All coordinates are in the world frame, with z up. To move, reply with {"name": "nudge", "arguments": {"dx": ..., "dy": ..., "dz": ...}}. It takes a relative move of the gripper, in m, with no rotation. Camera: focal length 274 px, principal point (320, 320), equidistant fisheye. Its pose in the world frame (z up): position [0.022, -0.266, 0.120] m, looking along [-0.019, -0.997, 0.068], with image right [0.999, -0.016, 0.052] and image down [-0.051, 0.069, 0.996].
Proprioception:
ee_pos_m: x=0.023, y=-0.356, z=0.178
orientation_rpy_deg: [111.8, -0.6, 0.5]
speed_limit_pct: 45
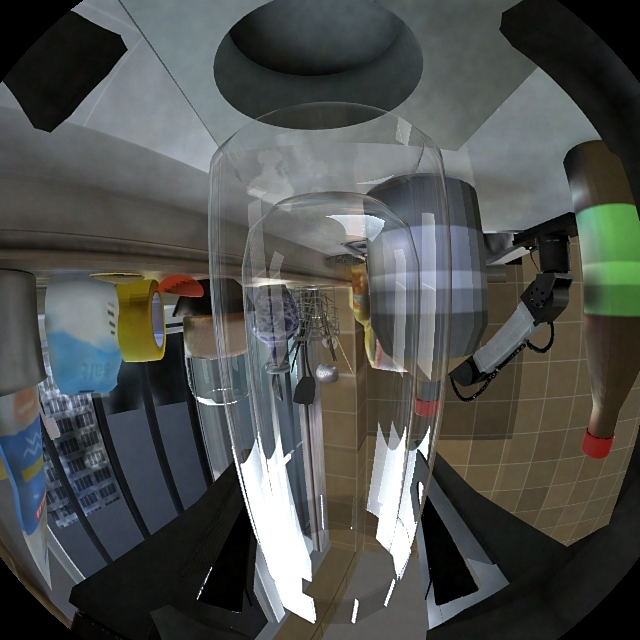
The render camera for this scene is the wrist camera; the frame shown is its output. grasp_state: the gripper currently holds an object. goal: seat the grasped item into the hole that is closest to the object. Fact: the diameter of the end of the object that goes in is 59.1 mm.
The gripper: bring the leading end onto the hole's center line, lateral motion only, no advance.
{"name": "nudge", "arguments": {"dx": 0.000, "dy": 0.003, "dz": 0.000}}
